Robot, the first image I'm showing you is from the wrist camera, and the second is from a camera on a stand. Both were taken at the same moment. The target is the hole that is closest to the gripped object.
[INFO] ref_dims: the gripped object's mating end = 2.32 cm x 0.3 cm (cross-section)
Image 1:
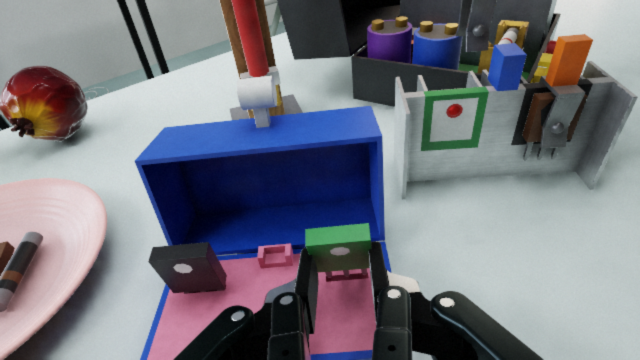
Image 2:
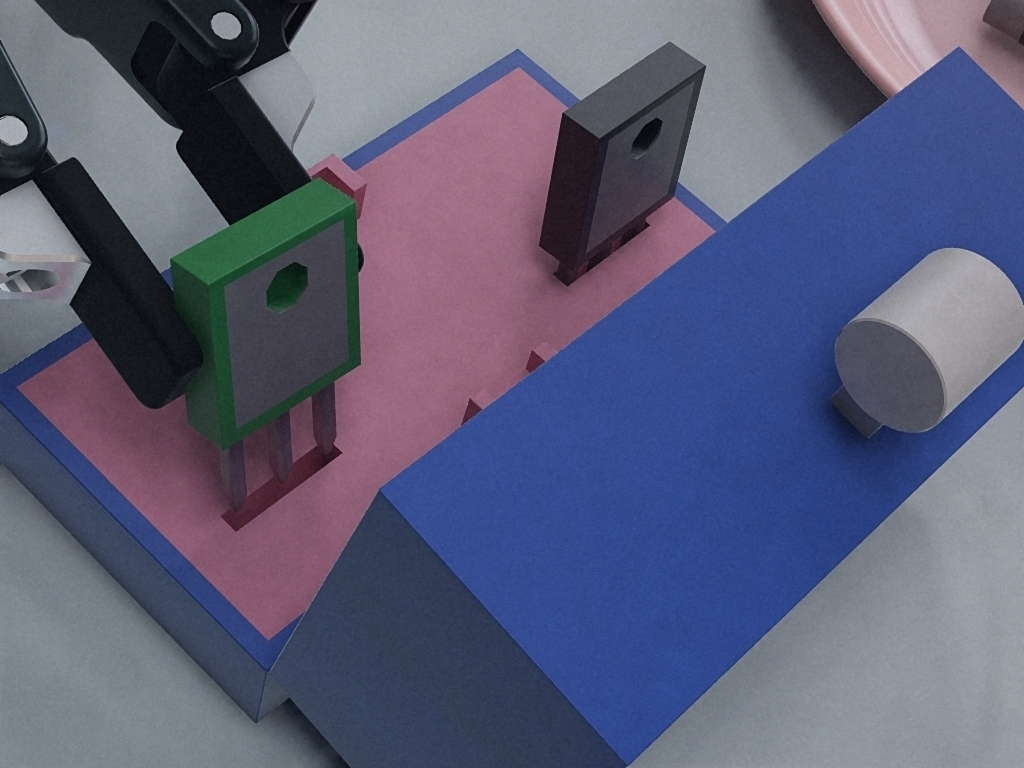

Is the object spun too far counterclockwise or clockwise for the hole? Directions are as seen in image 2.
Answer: Clockwise
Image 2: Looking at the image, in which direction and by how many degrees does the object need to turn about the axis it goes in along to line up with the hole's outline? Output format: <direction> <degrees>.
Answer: counterclockwise 2
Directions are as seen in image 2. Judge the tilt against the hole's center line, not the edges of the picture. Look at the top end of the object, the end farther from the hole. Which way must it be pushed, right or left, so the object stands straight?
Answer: Right
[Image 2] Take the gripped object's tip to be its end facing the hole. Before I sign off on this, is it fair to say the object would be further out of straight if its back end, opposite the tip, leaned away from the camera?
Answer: Yes
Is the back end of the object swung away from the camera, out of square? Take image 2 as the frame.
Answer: Yes
